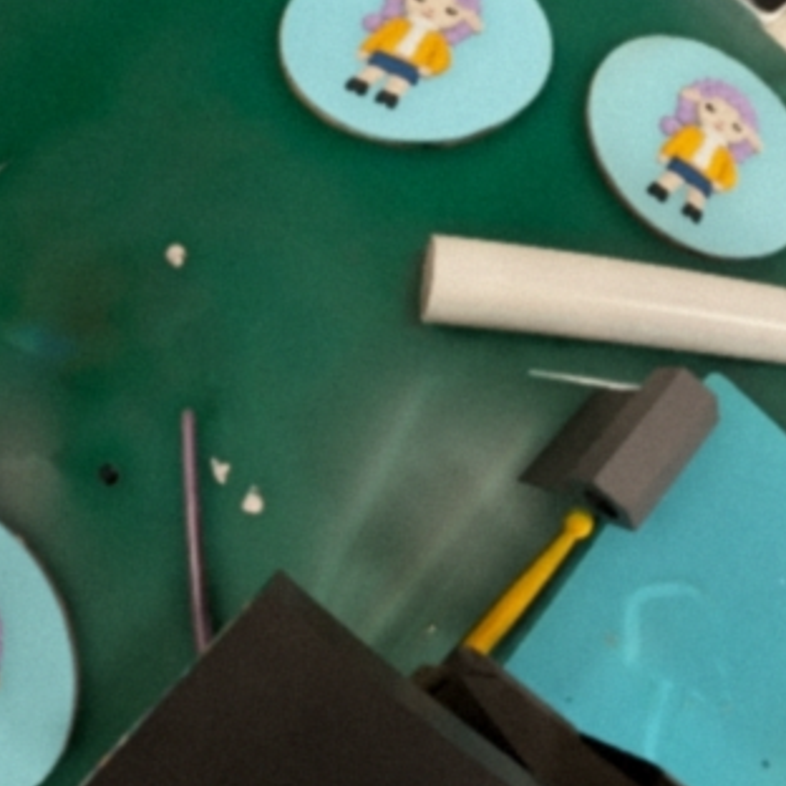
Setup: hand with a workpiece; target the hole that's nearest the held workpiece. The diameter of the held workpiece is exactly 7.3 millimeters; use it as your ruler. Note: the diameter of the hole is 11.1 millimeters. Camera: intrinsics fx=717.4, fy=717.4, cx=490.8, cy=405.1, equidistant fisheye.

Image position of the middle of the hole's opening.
(601, 504)
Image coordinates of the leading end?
(586, 511)
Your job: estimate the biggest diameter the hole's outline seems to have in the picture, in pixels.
44
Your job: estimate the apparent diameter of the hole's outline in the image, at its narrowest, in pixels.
13
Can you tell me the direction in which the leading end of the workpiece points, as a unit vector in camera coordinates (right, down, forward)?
[0.64, -0.72, 0.27]
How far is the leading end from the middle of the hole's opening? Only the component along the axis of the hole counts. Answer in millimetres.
4.8 mm
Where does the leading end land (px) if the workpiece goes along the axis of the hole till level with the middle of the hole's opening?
(598, 496)
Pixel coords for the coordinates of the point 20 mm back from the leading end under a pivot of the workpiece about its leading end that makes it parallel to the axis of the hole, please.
(533, 574)
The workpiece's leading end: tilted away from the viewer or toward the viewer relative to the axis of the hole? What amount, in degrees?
1° toward
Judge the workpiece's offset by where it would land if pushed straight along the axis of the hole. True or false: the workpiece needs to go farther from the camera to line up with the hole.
True
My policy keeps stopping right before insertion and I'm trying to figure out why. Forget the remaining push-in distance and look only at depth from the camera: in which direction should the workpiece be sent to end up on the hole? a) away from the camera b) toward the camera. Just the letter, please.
a
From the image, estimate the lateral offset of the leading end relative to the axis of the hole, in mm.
4.8
